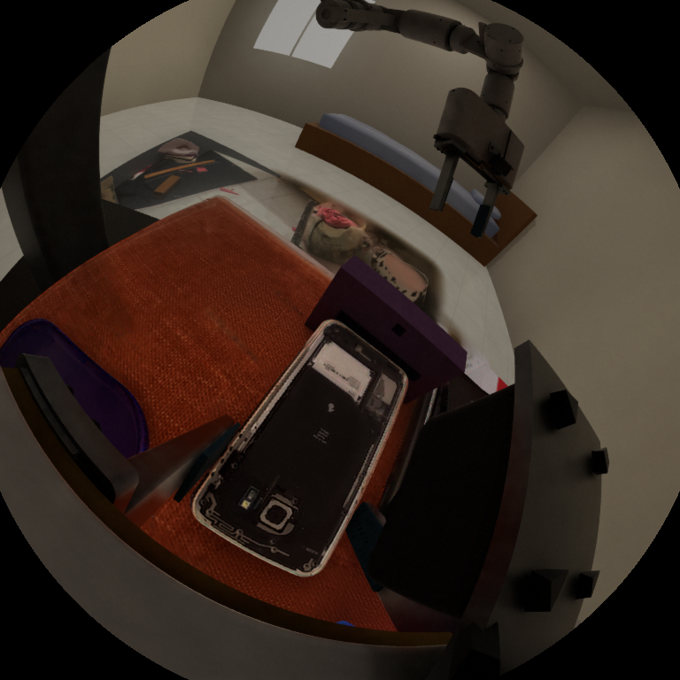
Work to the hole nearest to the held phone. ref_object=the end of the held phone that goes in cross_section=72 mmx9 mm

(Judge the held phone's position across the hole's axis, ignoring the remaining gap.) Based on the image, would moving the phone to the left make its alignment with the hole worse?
Yes
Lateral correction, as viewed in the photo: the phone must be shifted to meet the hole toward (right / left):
Right
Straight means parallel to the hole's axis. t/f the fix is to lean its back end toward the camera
true
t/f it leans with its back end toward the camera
false
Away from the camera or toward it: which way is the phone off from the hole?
away
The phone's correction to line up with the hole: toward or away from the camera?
Toward
